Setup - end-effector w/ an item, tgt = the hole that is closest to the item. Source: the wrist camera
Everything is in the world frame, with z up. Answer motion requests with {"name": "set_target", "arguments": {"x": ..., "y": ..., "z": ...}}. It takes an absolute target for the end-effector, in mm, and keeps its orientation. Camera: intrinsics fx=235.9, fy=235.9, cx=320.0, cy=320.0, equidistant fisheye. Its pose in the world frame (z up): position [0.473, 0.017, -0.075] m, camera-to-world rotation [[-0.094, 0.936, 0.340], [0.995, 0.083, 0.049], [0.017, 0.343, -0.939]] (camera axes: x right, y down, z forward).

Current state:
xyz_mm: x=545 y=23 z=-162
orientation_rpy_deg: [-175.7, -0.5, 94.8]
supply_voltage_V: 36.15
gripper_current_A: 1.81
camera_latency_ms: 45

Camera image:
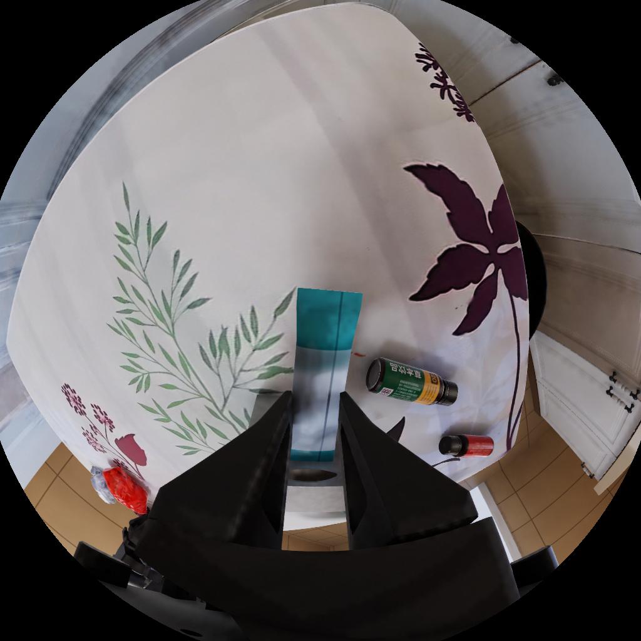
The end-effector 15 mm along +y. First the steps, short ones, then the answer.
Now at x=545 y=23 z=-162
Move by x=0 y=15 z=0
x: 545 + 0 = 545
y: 23 + 15 = 38
z: -162 + 0 = -162
So: {"name": "set_target", "arguments": {"x": 545, "y": 38, "z": -162}}
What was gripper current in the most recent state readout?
1.81 A
